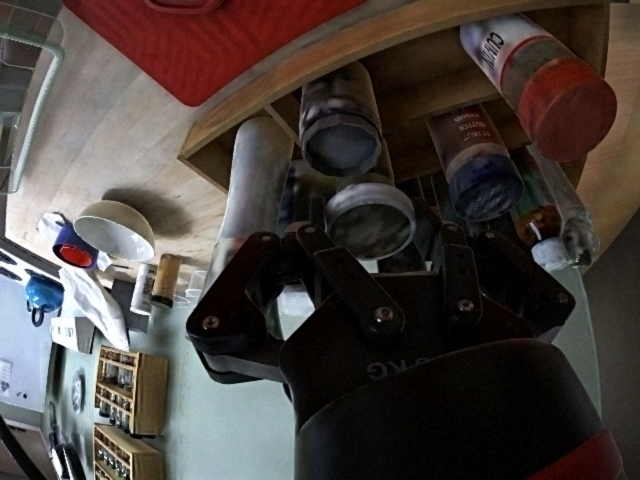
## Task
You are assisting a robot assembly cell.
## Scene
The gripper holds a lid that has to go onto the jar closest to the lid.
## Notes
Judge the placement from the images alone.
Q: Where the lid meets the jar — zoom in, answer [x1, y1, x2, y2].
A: [240, 50, 470, 280]
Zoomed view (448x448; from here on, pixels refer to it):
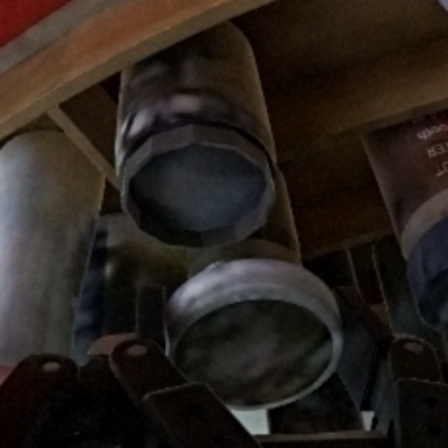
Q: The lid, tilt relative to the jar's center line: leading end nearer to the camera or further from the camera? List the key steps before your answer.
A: Leading end at [249, 328]
10 mm back along its center line: [253, 353]
If it were straight, that would be at [252, 357]
The difference has a component of 3.3 px nearer to the camera
At about 1.71 px/mm, that's 3.3 / 1.71 = 1.9 mm
Its tail end leans asin(1.9 / 10) = 11° that way, so its leading end points further from the camera
Answer: Further
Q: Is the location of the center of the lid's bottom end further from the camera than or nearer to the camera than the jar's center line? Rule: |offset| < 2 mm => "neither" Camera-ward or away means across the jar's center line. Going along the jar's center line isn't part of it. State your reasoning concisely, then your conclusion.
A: Leading end at [249, 328], jar at [198, 201]
Gap along the axis ≈ 36.8 mm
Pushed straight on, it lands at [239, 236]
Its miss has a component of 39.0 px further from the camera
Scale that way ≈ 2.11 px/mm
Offset = 39.0 / 2.11 = 18.5 mm
Answer: Further
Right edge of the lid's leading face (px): [338, 320]
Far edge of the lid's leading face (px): [251, 384]
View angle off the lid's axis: 47°
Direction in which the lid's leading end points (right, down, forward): [0.01, -0.77, 0.64]
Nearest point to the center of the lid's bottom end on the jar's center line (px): [203, 295]
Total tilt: 11°
